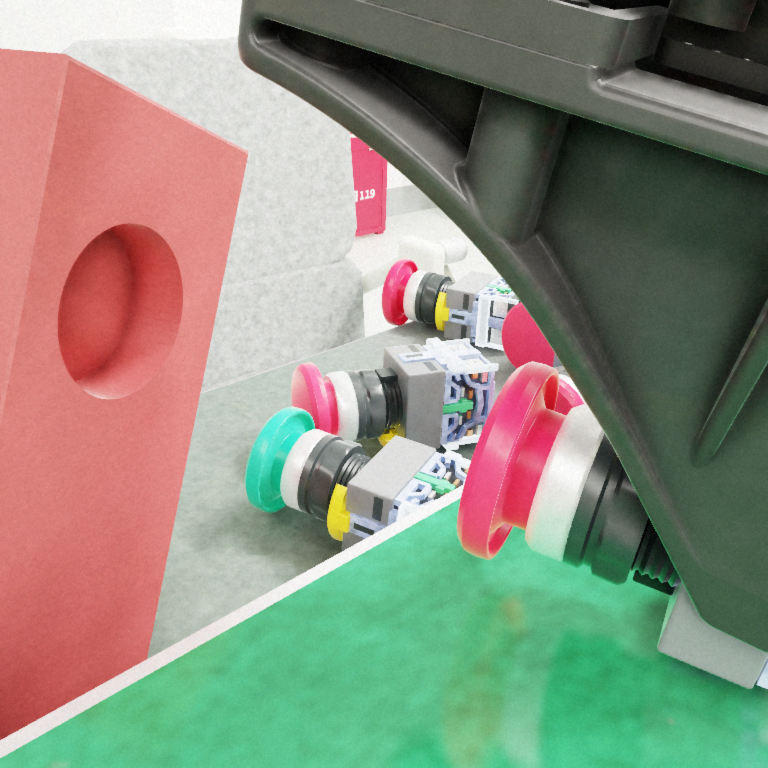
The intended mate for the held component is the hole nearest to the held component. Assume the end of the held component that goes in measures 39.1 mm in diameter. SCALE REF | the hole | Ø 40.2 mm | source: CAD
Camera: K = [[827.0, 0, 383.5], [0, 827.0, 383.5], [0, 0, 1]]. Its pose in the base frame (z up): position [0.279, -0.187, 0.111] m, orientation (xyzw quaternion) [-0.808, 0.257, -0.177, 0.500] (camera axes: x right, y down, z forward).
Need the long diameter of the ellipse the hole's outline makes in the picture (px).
178
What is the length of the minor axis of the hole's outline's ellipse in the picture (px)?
122
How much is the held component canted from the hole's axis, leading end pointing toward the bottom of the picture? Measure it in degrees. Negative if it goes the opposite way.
-5
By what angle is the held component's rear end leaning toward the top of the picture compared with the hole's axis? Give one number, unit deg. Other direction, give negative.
-5
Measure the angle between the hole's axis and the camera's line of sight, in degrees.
50
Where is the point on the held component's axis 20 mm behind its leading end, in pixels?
(585, 487)
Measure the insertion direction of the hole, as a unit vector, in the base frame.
[-0.46, 0.89, 0.00]
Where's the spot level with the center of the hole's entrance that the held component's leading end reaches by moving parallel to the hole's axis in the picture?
(138, 360)
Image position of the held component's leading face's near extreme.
(466, 449)
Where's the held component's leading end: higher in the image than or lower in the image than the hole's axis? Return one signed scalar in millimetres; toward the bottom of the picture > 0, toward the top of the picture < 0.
10
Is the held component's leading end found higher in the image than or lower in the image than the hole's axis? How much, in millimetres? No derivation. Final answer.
10 mm lower
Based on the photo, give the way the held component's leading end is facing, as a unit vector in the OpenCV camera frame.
[-0.89, -0.31, 0.33]
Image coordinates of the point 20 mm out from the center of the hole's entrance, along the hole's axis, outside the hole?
(197, 329)
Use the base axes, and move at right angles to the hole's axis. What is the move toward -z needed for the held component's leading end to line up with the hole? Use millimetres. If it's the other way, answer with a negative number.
-13
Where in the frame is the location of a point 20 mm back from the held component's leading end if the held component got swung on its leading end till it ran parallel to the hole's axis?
(587, 477)
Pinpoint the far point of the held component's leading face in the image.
(502, 452)
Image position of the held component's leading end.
(486, 450)
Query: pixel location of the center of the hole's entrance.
(126, 312)
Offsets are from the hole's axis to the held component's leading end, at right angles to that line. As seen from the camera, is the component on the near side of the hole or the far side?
far
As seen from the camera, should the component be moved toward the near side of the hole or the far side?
near
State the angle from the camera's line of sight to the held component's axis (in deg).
79
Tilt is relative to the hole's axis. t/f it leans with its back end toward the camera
false
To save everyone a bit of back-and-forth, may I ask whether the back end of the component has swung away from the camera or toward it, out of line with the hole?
Away
